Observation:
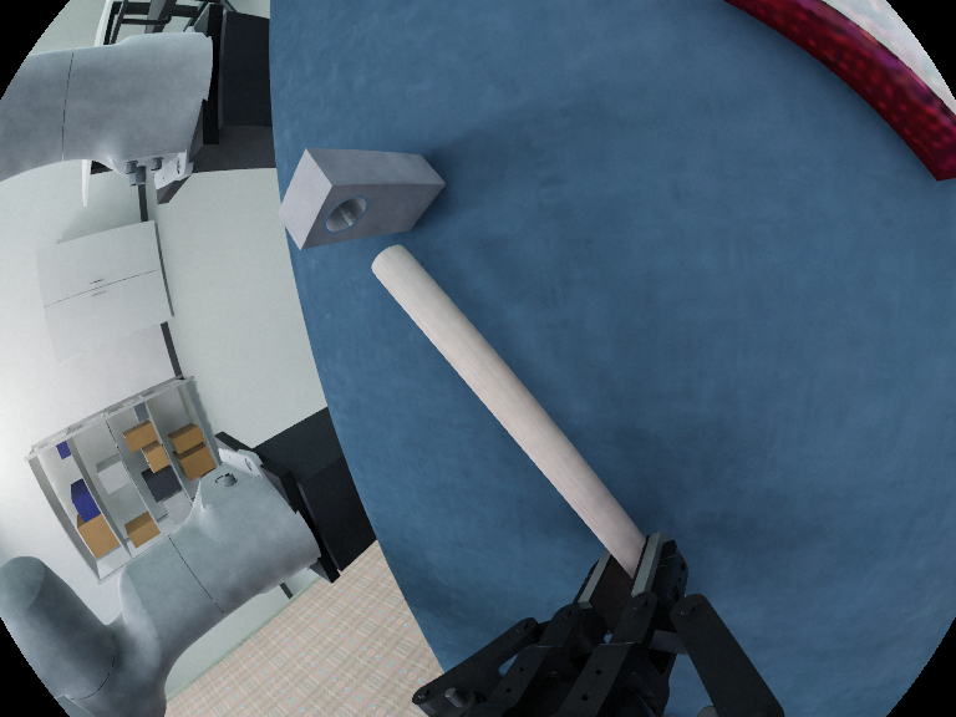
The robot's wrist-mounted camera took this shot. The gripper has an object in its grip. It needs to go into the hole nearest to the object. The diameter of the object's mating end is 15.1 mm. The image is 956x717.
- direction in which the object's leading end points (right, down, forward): [-0.64, -0.77, -0.02]
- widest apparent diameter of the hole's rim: 46 px
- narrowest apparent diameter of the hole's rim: 23 px
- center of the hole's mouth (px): (346, 215)
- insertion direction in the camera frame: [-0.60, -0.80, 0.04]
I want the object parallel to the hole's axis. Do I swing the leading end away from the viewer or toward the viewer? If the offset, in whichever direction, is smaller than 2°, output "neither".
away
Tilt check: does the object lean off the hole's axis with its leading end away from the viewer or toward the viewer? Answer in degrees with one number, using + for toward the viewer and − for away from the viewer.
3
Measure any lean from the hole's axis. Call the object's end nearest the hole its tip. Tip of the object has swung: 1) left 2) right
1
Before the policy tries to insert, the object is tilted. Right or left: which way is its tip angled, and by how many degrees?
Left, 3 degrees
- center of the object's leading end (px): (385, 255)
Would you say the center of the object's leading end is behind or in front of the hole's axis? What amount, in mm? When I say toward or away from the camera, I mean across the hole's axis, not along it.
7.2 mm behind
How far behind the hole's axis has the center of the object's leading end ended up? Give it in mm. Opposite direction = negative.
7.2
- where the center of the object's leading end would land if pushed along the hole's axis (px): (357, 218)
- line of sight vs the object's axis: 70°
